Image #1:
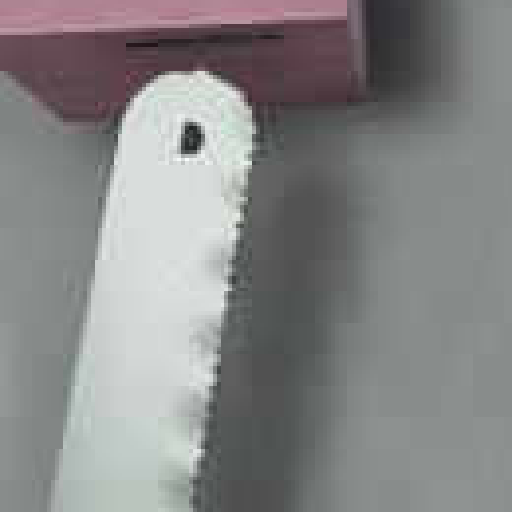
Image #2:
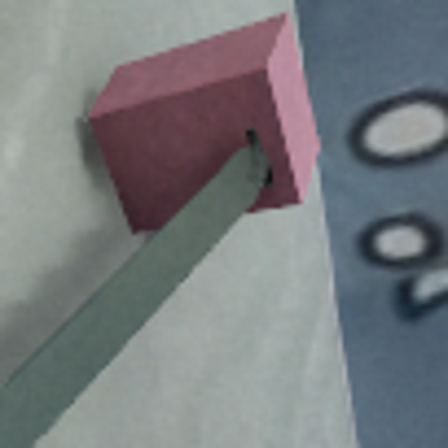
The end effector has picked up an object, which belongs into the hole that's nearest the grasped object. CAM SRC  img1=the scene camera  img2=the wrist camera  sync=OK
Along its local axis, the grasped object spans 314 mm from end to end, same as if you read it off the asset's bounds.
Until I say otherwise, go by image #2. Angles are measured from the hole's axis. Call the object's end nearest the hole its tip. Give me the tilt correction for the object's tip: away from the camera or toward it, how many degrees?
Toward the camera, 7°

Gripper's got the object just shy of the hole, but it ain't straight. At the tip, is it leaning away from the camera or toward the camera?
Away

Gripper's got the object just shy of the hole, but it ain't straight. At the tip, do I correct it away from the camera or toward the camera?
Toward

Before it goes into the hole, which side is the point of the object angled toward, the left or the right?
It's angled toward the right.

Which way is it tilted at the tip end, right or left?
right
